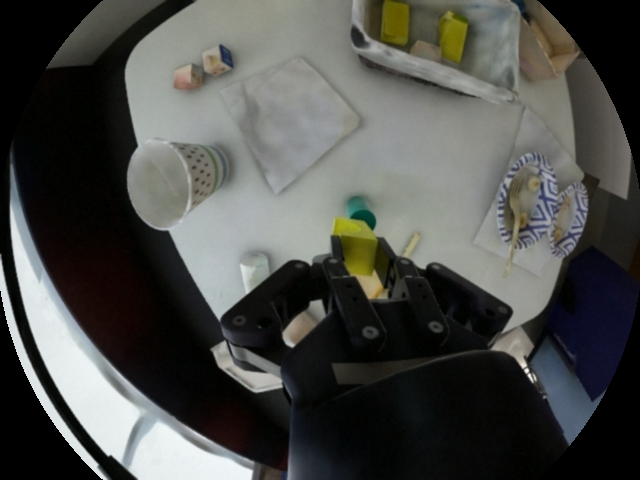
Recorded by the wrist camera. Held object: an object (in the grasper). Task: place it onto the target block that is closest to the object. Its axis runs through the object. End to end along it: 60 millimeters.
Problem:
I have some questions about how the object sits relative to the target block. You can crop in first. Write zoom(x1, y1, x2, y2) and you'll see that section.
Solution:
zoom(290, 170, 410, 290)
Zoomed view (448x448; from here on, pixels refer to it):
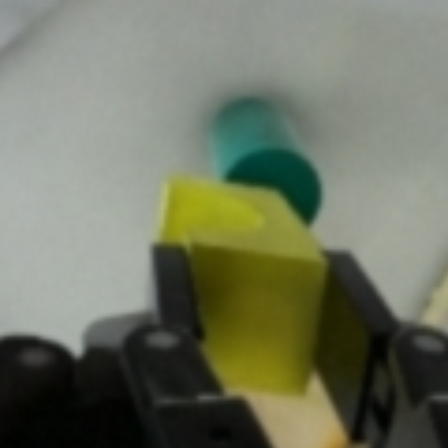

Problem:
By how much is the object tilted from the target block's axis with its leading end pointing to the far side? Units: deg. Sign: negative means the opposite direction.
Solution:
+5

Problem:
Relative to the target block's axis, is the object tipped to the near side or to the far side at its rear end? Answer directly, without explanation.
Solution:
near side

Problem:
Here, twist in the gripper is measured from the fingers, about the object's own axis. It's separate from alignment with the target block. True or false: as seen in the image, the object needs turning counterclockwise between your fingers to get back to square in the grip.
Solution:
True

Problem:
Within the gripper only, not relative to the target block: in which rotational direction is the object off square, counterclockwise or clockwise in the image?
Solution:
Clockwise

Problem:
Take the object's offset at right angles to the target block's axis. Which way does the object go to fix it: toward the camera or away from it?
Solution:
Toward the camera, 2 mm.

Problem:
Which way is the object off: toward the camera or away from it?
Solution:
Away from the camera, 2 mm.

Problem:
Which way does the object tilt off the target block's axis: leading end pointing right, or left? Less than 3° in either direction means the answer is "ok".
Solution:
left
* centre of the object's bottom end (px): (213, 235)
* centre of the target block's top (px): (271, 198)
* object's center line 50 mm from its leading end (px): (242, 305)
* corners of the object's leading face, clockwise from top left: (167, 172), (277, 189), (255, 294), (149, 279)
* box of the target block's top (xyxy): [219, 148, 322, 246]
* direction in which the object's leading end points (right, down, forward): [-0.01, -0.32, 0.95]
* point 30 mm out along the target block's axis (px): (286, 242)
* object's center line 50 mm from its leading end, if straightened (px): (226, 328)
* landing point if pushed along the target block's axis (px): (210, 219)
